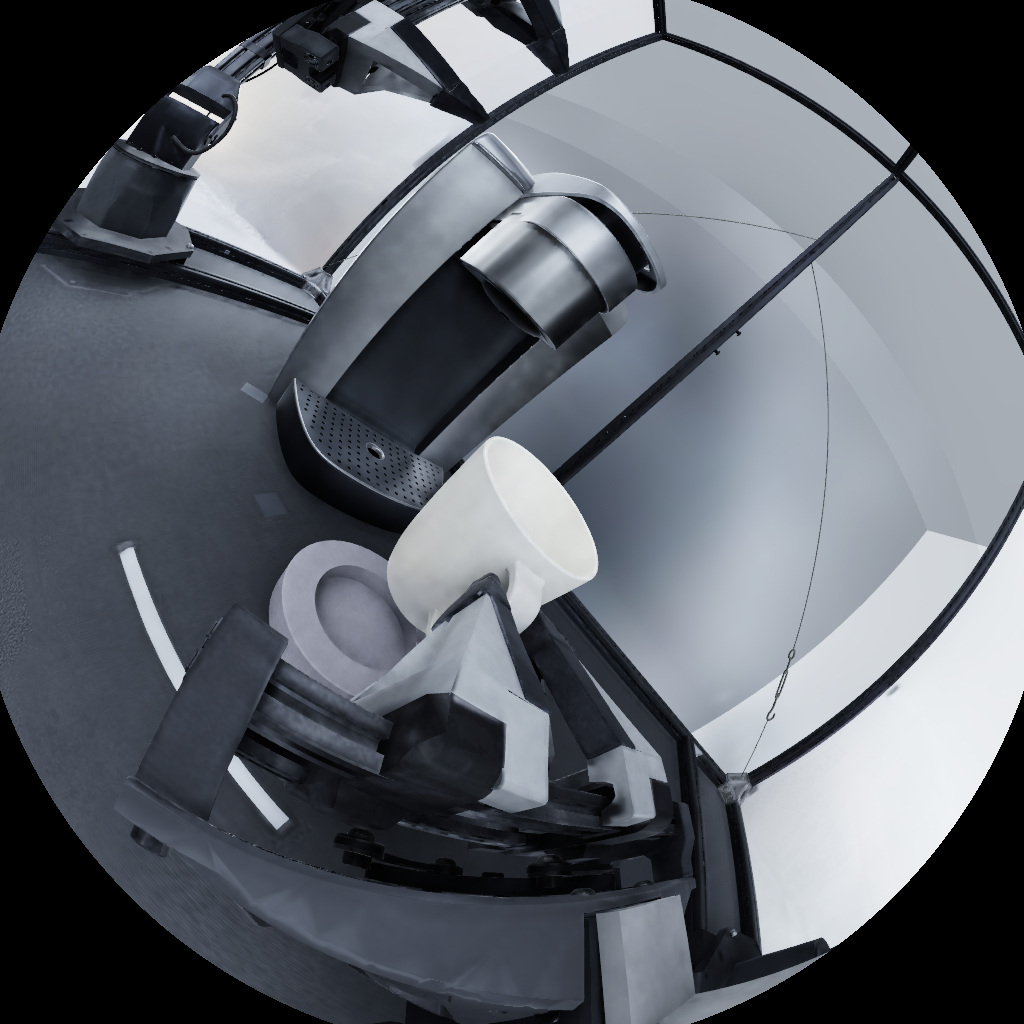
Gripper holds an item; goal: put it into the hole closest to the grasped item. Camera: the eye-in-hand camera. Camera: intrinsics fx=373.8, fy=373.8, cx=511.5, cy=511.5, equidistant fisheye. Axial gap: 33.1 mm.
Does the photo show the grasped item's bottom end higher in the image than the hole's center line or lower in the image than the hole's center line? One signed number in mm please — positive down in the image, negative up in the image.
13
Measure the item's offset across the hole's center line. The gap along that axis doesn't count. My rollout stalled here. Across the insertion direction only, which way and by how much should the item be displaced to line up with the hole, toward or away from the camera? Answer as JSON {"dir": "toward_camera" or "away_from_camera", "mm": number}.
{"dir": "toward_camera", "mm": 17}
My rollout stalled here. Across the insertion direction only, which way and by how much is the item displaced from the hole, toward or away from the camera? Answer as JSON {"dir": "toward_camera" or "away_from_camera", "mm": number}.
{"dir": "away_from_camera", "mm": 17}
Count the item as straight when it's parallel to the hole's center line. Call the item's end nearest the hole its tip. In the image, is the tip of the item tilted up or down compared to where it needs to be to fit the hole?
up
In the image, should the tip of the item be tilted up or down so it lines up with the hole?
down
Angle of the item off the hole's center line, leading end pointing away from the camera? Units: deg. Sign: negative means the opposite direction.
7
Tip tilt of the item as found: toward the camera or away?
As found, the tip is tilted 7° away from the camera.
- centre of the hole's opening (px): (368, 614)
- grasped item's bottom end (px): (429, 590)
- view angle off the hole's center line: 46°
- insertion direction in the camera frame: [-0.71, 0.63, 0.30]
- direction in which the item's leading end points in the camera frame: [-0.73, 0.56, 0.41]
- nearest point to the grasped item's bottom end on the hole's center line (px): (400, 584)
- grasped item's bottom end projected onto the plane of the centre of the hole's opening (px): (397, 618)
